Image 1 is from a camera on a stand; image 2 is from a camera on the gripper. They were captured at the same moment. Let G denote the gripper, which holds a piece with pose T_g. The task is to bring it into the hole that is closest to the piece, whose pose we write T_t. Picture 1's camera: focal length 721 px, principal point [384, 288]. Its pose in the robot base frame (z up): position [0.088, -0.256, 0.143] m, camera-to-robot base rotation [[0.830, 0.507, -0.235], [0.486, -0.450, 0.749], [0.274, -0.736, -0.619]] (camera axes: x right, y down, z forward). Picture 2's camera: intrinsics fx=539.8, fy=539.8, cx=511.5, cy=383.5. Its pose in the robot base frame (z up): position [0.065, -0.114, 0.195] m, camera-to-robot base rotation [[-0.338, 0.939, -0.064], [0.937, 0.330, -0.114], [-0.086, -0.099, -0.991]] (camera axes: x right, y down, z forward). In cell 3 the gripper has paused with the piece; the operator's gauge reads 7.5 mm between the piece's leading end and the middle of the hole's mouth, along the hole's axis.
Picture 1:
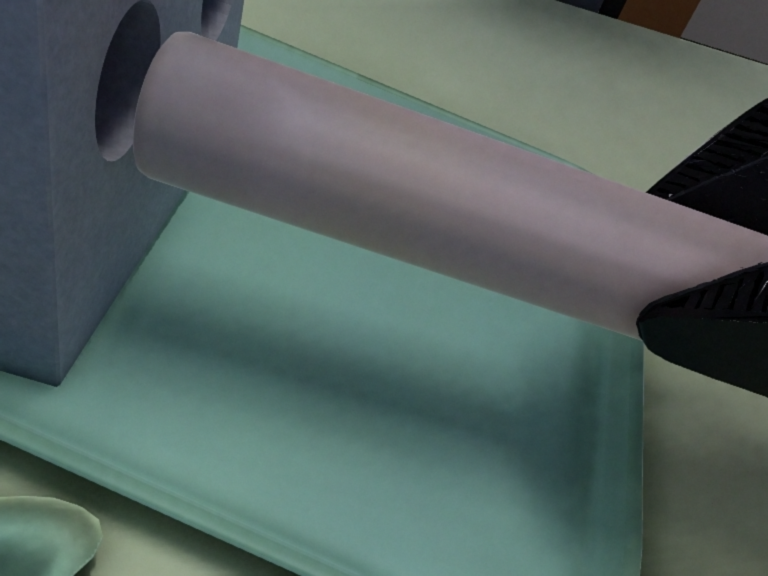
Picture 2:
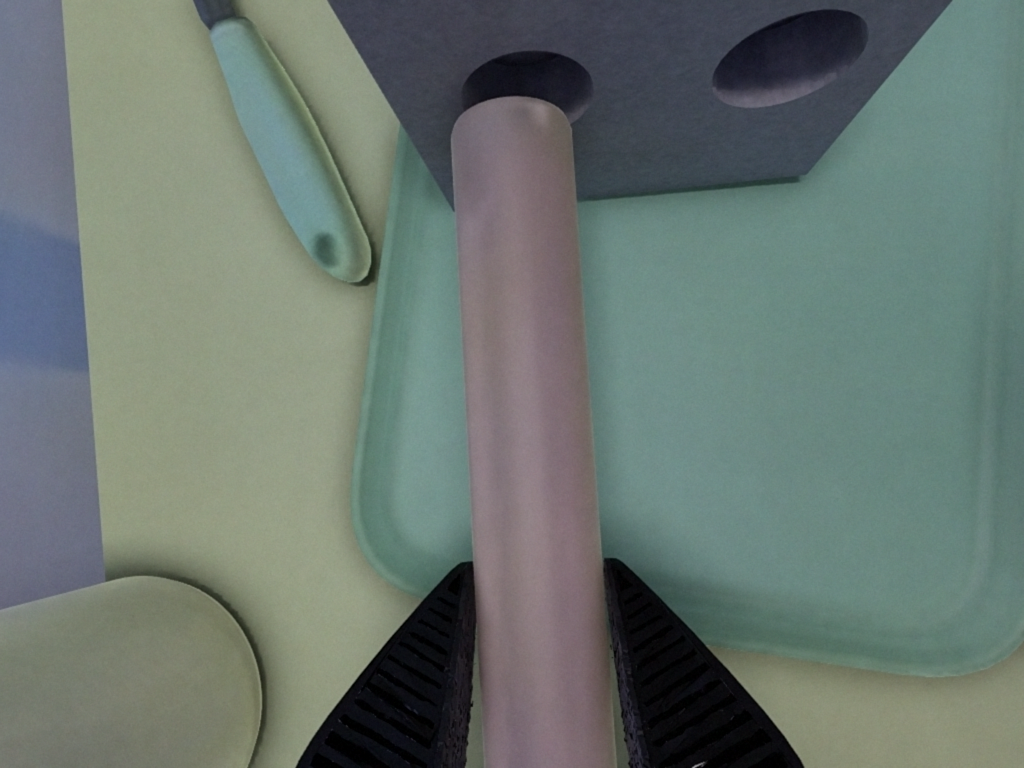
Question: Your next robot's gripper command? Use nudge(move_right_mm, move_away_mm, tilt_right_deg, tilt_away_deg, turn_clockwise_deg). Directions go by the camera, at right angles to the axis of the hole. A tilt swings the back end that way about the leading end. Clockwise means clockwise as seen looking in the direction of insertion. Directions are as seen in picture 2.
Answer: nudge(4.5, 0.0, -1, -1, 0)
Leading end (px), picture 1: [157, 102]
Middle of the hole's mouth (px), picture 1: [130, 83]
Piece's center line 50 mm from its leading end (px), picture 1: [388, 180]
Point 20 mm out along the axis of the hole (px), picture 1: [222, 113]
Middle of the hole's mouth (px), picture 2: [527, 99]
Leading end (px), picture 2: [510, 128]
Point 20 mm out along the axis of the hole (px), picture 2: [531, 174]
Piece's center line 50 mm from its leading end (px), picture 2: [523, 324]
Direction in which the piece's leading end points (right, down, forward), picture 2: [-0.06, -1.00, 0.08]
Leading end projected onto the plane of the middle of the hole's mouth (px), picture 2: [509, 100]
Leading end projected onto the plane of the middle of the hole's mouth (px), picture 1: [121, 90]
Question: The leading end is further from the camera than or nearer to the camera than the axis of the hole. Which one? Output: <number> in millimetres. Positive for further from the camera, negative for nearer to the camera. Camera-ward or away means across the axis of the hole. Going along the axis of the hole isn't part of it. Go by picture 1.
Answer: -4.0
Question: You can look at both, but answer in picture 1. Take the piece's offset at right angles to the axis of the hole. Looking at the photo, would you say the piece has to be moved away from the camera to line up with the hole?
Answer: Yes
